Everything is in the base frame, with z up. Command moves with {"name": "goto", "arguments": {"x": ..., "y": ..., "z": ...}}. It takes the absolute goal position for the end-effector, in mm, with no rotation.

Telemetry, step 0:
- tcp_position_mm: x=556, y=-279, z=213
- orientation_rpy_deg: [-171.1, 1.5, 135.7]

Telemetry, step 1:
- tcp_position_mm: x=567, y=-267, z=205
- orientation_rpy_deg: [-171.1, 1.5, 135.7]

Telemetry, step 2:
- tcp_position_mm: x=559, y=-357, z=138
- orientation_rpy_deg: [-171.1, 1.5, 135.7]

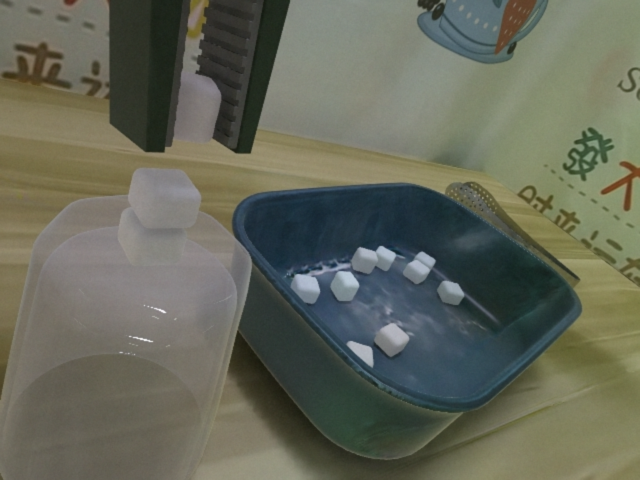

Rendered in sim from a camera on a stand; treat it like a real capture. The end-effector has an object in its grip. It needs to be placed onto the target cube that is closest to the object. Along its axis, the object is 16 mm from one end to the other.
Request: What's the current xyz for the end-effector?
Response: x=559, y=-357, z=138
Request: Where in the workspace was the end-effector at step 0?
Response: x=556, y=-279, z=213
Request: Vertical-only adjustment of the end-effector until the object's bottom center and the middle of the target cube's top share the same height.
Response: {"name": "goto", "arguments": {"x": 559, "y": -357, "z": 125}}
